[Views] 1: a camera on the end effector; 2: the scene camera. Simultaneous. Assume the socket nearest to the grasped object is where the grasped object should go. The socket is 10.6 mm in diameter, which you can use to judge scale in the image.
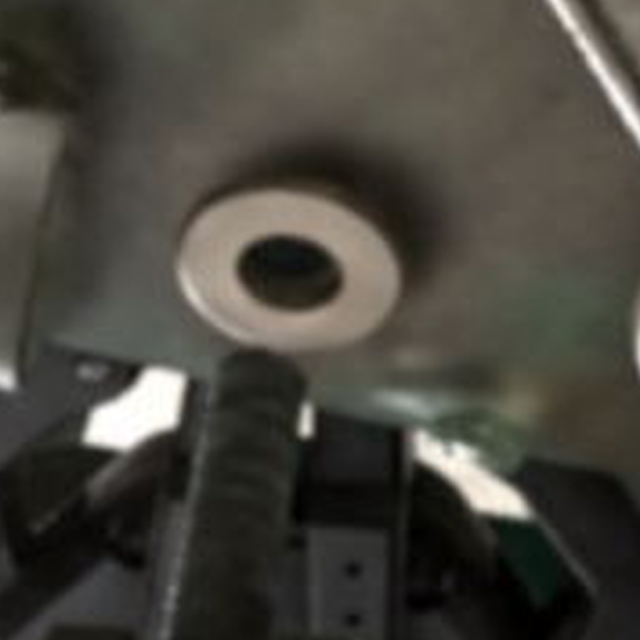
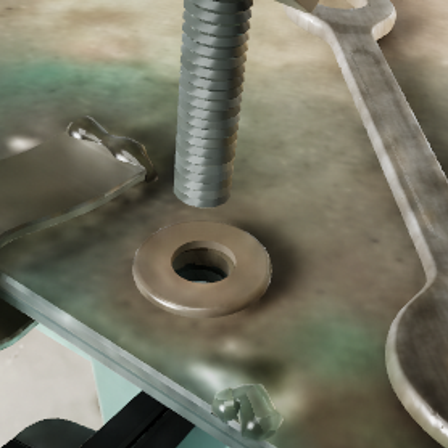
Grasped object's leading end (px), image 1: [261, 376]
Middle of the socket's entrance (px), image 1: [289, 274]
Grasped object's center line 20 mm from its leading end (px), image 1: [234, 533]
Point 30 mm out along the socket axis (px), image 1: [240, 500]
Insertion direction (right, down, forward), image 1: [0.13, -0.61, 0.78]
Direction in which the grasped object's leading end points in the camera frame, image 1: [0.09, -0.58, 0.81]
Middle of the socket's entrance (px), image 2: [203, 261]
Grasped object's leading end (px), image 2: [202, 194]
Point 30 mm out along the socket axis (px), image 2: [207, 111]
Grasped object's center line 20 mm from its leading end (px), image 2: [211, 82]
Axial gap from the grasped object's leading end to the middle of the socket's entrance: 14.5 mm
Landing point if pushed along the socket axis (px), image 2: [200, 260]
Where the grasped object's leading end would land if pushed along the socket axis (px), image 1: [283, 273]
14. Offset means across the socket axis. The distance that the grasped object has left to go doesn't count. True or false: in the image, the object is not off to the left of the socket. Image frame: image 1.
False
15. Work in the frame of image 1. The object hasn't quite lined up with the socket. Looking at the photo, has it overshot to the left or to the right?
It has overshot to the left.
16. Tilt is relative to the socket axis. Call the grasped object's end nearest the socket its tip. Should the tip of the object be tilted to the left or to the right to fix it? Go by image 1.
The tip should be tilted to the right.
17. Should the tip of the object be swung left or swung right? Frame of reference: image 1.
It should be swung right.
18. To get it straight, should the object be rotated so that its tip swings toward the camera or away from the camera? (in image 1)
Toward the camera
